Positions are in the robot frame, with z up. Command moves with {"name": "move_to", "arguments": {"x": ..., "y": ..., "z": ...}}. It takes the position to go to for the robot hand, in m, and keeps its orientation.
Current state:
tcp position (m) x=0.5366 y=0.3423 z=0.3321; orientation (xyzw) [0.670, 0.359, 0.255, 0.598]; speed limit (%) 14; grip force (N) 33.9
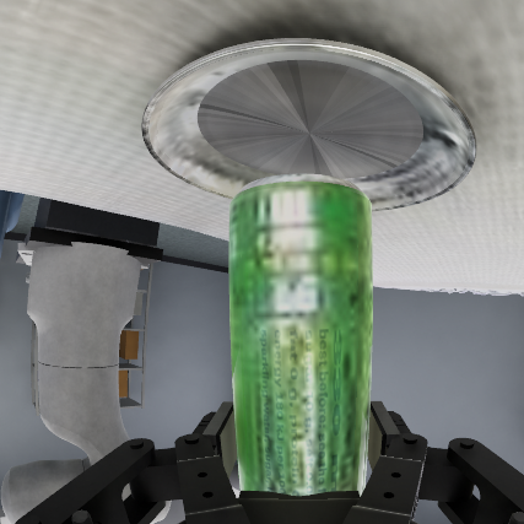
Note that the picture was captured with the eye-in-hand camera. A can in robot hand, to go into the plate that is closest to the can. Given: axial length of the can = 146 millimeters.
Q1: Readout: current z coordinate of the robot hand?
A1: 0.3321 m
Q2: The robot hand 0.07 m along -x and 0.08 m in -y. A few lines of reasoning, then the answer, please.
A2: Now at x=0.5366 y=0.3423 z=0.3321
Move by x=-0.0700 y=-0.0800 z=0.0000
x: 0.5366 - 0.0700 = 0.4666
y: 0.3423 - 0.0800 = 0.2623
z: 0.3321 + 0.0000 = 0.3321
Answer: {"name": "move_to", "arguments": {"x": 0.4666, "y": 0.2623, "z": 0.3321}}
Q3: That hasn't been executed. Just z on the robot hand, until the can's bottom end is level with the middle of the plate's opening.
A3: {"name": "move_to", "arguments": {"x": 0.5366, "y": 0.3423, "z": 0.3168}}
